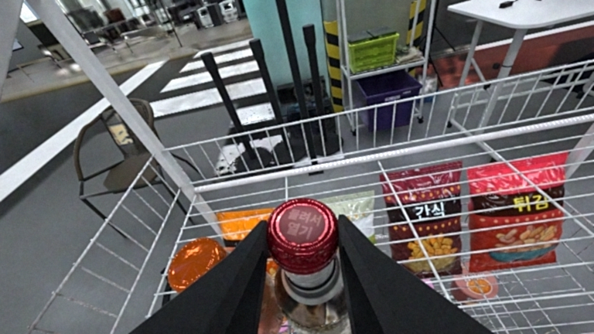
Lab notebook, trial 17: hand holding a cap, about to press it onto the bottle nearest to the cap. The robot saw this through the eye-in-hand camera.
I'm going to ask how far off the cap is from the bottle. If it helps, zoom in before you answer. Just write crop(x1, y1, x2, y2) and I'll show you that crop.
crop(230, 180, 380, 330)
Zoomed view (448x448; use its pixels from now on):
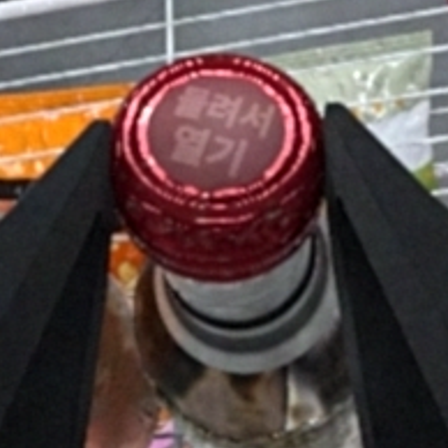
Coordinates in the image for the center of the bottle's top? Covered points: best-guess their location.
(225, 212)
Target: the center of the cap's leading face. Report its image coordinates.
(219, 182)
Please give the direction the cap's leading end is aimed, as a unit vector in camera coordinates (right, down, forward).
[0.05, 0.78, 0.62]
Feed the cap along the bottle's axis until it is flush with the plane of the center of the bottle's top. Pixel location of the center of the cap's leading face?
(238, 234)
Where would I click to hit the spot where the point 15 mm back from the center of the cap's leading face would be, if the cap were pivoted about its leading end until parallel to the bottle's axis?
(202, 137)
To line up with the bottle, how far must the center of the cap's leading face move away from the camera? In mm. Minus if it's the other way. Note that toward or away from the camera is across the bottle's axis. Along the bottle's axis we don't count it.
5.6
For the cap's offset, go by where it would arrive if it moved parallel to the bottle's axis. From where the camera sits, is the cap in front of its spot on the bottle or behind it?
in front
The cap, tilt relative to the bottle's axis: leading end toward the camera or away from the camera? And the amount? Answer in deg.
Toward, 1 deg
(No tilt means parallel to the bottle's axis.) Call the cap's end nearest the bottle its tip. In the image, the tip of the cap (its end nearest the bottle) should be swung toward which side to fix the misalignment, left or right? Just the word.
right
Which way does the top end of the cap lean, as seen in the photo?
Right
